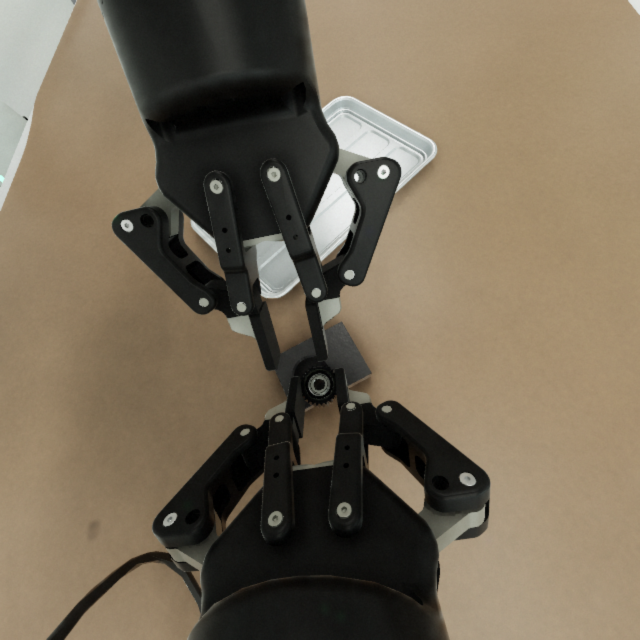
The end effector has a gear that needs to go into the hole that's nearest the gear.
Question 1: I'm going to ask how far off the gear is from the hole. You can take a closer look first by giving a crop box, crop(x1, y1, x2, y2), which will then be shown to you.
crop(270, 300, 410, 440)
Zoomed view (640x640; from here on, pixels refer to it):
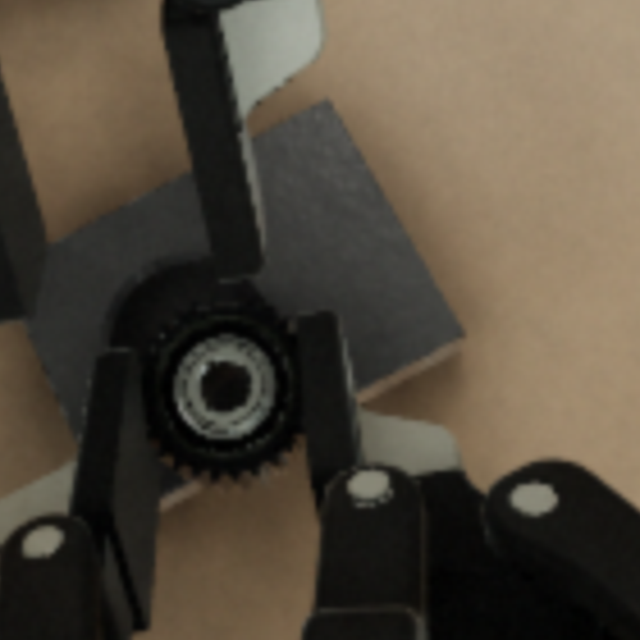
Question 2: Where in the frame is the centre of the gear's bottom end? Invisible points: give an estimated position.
(235, 401)
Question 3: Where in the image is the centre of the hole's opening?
(186, 338)
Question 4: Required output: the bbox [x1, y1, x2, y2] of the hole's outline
[101, 253, 272, 427]
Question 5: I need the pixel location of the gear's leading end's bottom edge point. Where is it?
(234, 494)
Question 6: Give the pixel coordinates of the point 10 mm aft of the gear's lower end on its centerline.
(226, 388)
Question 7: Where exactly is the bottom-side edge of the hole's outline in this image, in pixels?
(185, 427)
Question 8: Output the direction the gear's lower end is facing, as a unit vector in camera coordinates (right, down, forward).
[0.15, 0.41, 0.90]
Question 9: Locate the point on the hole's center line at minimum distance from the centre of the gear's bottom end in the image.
(174, 324)
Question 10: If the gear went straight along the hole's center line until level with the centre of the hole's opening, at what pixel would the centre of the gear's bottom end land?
(244, 410)
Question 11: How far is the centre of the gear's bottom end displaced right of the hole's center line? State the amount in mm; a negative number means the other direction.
10
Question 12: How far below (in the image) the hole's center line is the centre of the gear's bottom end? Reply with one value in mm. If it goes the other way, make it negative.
12
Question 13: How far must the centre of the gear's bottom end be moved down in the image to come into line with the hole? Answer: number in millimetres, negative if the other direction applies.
-12
